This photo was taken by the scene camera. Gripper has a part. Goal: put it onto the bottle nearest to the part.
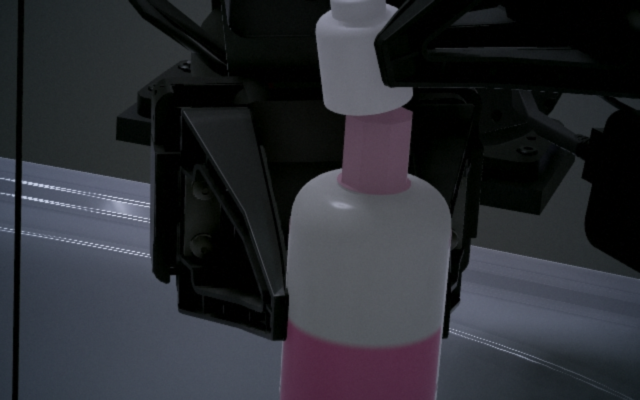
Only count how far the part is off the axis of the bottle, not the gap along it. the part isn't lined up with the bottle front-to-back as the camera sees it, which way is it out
forward, toward the camera

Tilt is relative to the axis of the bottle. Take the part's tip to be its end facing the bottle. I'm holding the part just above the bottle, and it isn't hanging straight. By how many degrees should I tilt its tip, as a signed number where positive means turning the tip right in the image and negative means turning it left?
-10°

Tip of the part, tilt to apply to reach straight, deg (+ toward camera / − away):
5°
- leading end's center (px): (368, 97)
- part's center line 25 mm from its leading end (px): (358, 8)
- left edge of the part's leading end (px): (323, 101)
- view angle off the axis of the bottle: 71°
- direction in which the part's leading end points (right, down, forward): [0.11, 0.90, 0.42]
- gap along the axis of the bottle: 4.6 mm
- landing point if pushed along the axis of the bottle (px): (367, 113)
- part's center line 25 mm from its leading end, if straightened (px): (375, 6)
